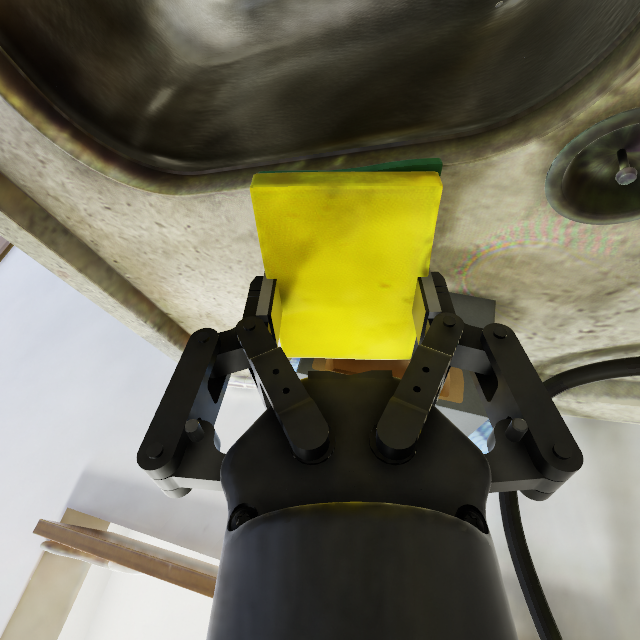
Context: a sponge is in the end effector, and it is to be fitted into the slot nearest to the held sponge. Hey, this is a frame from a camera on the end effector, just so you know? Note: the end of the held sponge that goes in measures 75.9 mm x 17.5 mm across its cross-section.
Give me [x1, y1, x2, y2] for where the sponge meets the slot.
[70, 120, 460, 510]
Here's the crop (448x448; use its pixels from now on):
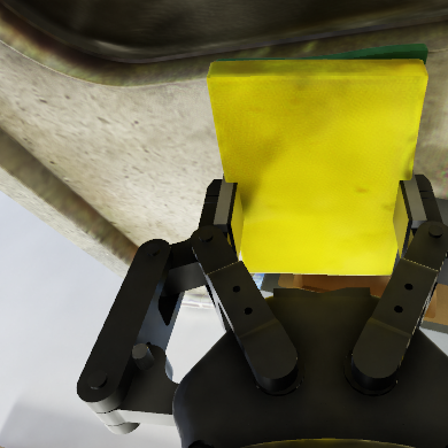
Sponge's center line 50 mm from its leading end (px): (317, 192)
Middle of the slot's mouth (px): (364, 287)
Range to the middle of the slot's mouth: 24.4 cm

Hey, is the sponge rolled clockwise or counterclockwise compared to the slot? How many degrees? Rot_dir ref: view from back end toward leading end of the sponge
Counterclockwise, 13°
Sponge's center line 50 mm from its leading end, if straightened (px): (316, 212)
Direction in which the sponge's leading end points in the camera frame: [0.05, 0.68, 0.73]

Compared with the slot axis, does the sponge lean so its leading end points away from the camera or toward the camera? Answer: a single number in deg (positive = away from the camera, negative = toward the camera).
-13
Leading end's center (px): (317, 263)
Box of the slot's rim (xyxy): [294, 262, 436, 316]

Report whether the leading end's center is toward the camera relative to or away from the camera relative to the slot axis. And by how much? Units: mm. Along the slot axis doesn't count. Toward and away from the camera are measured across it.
Away, 2.9 mm

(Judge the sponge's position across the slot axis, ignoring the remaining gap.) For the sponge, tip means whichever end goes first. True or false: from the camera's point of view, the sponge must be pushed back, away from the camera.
False
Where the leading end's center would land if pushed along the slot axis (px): (317, 277)
